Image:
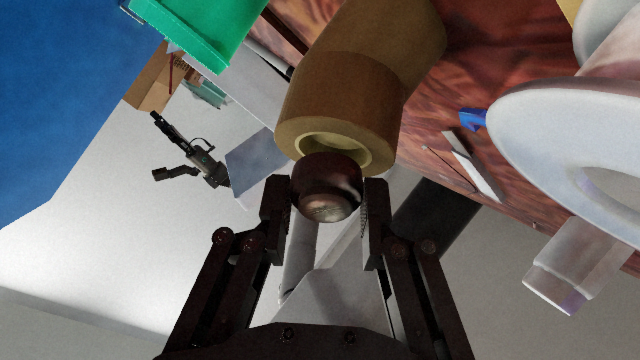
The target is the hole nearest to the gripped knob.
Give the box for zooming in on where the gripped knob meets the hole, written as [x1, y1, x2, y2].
[260, 120, 390, 250]
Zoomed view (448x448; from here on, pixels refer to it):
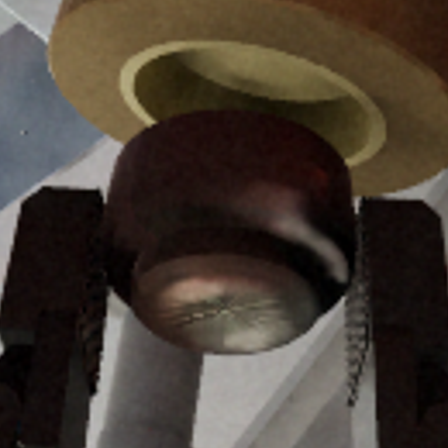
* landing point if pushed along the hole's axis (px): (252, 96)
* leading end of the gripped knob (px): (231, 188)

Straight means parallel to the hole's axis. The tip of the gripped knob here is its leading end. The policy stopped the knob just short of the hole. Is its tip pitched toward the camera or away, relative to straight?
Its tip is pitched away from the camera.

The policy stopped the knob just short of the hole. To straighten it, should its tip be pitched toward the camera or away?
Its tip should be pitched toward the camera.
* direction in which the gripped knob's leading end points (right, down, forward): [0.06, -0.81, 0.59]
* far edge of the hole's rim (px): (239, 159)

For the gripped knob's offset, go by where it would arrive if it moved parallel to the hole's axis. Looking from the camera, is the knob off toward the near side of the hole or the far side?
Near side

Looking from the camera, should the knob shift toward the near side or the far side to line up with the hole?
Far side
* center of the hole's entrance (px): (250, 113)

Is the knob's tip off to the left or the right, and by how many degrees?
The left, 8.2°

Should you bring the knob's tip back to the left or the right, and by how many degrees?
The right, 8.2°
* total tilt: 18.1°
